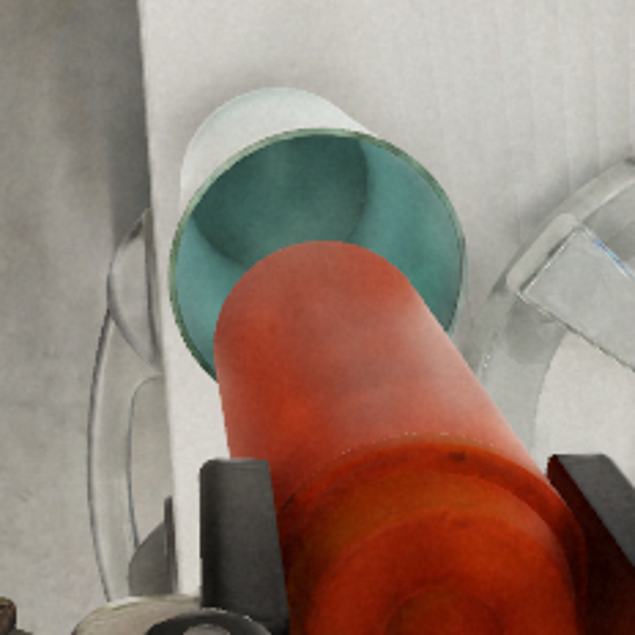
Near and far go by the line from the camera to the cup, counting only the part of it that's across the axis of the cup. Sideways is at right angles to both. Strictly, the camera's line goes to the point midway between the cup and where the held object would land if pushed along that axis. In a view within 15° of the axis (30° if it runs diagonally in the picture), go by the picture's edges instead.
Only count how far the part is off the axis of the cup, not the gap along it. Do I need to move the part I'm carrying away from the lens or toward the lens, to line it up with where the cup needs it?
I need to move it toward the lens.

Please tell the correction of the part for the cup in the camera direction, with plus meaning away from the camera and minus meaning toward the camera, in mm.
-10.2 mm
